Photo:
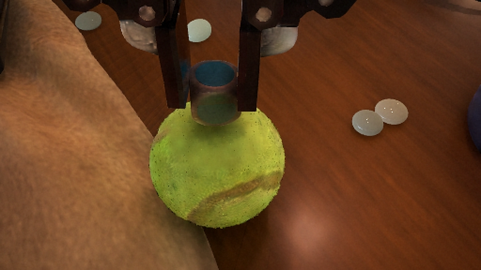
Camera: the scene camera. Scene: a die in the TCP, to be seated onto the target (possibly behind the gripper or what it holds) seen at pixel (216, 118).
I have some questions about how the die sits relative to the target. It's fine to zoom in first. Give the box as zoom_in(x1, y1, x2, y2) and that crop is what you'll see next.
zoom_in(150, 60, 250, 160)
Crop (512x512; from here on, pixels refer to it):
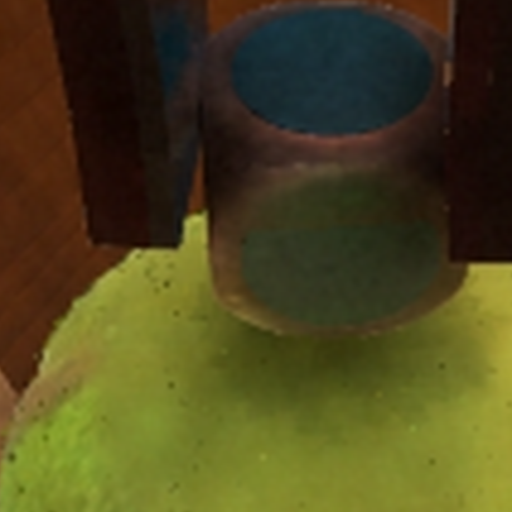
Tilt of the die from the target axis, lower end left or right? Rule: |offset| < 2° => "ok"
ok
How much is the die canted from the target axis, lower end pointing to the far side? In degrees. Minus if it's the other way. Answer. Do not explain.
0.0
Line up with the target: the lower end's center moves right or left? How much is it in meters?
right, 0.001 m
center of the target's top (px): (339, 299)
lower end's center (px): (332, 258)
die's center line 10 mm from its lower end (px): (328, 172)
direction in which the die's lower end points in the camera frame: [-0.01, 0.63, 0.78]
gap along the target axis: 0.005 m
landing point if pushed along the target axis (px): (333, 300)
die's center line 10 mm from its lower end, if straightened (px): (329, 172)
